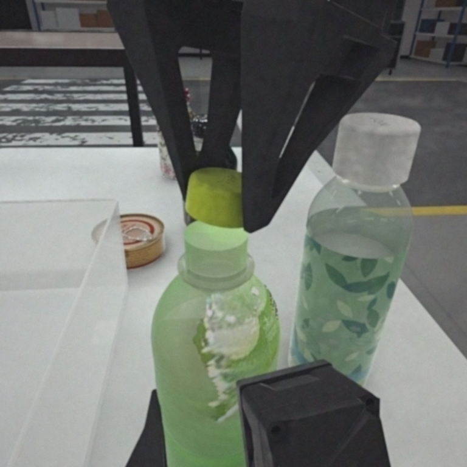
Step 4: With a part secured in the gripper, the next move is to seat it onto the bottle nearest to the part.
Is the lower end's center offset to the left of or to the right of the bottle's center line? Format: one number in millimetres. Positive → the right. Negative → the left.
2.5

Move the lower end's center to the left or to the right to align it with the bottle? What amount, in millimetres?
left, 2.5 mm

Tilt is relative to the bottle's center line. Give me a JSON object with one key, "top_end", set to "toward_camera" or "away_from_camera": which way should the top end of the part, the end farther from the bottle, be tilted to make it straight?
{"top_end": "toward_camera"}

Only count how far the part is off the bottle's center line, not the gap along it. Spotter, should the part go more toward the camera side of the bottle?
Yes

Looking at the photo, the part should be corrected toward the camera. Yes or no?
Yes
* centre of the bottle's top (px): [216, 232]
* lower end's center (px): [222, 211]
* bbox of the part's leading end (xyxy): [185, 196, 258, 228]
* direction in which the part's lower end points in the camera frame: [-0.17, 0.87, 0.45]
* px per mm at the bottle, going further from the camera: 1.3
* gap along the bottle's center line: 5.6 mm
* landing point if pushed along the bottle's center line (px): [222, 223]
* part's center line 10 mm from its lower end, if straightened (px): [222, 188]
